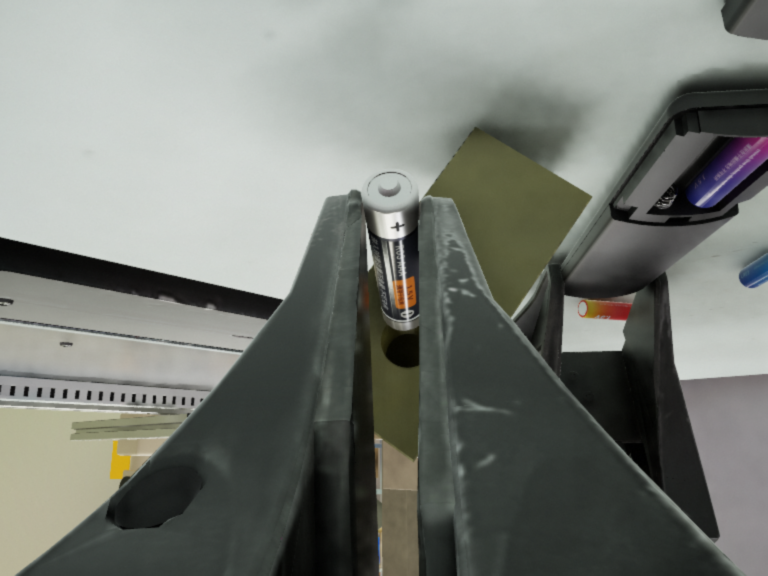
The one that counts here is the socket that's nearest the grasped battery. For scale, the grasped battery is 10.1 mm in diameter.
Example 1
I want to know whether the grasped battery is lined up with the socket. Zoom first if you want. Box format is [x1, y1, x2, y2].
[270, 190, 490, 410]
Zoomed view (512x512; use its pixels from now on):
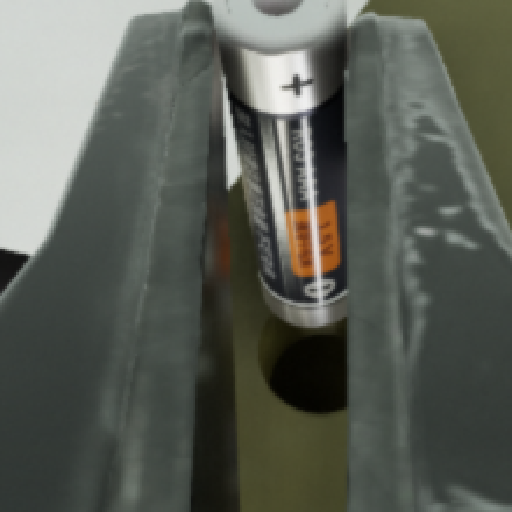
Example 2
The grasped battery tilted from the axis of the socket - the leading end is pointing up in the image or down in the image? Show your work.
Leading end at [312, 286]
30 mm back along its center line: [290, 99]
If it were straight, that would be at [305, 205]
The difference has a component of 111.7 px up in the image
At about 11.8 px/mm, that's 111.7 / 11.8 = 9.5 mm
Its rear end leans asin(9.5 / 30) = 18° that way, so its leading end points down in the image
Final answer: Down
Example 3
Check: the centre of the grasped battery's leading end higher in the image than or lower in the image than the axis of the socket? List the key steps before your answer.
Leading end at [312, 286], socket at [320, 351]
Gap along the axis ≈ 5.3 mm
Pushed straight in, it lands at [313, 297]
Its miss has a component of 54.0 px up in the image
Scale that way ≈ 9.6 px/mm
Offset = 54.0 / 9.6 = 5.6 mm
Final answer: Higher
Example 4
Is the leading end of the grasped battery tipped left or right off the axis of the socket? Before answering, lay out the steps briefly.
Leading end at [312, 286]
30 mm back along its center line: [290, 99]
If it were straight, that would be at [305, 205]
The difference has a component of 15.2 px left
At about 12.37 px/mm, that's 15.2 / 12.37 = 1.2 mm
Its rear end leans asin(1.2 / 30) = 2° that way, so its leading end points right
Final answer: Right
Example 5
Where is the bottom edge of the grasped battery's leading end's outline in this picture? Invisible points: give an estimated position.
[312, 330]
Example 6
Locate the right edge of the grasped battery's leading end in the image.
[363, 284]
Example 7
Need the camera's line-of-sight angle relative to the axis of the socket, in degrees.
10°
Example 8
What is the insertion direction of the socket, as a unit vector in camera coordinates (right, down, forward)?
[0.05, 0.25, 0.97]
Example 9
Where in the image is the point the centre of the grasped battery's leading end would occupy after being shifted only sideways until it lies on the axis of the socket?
[319, 342]
